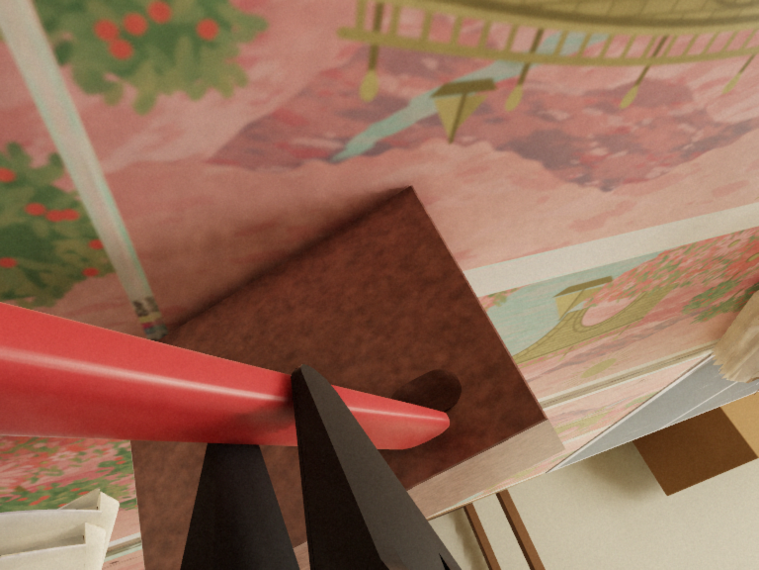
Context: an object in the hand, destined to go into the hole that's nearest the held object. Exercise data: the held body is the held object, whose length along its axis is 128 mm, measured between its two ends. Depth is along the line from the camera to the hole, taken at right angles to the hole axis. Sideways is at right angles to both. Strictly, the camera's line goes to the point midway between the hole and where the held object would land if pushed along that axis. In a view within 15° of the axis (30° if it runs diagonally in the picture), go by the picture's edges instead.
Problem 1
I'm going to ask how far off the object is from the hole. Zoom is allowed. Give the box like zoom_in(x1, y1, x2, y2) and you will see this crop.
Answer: zoom_in(290, 290, 540, 540)
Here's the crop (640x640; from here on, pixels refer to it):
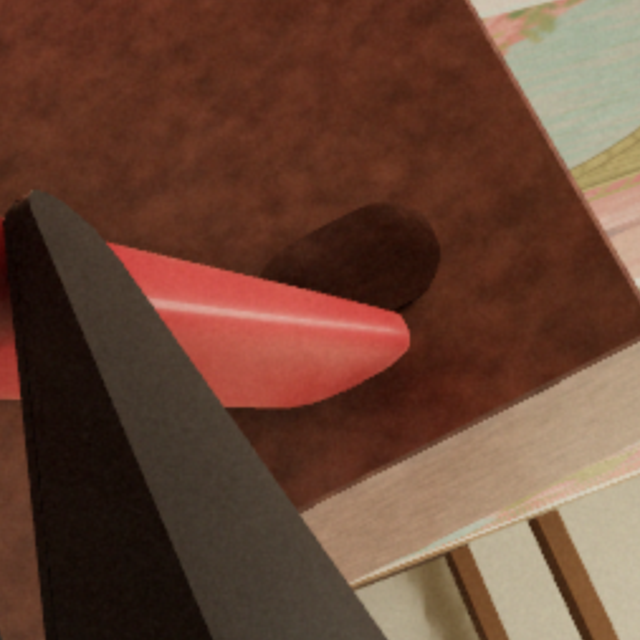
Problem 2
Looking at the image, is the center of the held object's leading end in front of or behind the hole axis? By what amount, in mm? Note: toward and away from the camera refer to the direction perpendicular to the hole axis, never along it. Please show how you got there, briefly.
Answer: Leading end at [359, 363], hole at [345, 275]
Gap along the axis ≈ 4.1 mm
Pushed straight in, it lands at [372, 369]
Its miss has a component of 67.4 px toward the viewer
Scale that way ≈ 9.84 px/mm
Offset = 67.4 / 9.84 = 6.8 mm
Answer: 6.8 mm in front
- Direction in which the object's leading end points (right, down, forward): [0.42, 0.30, 0.86]
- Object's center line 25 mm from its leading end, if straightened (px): [265, 317]
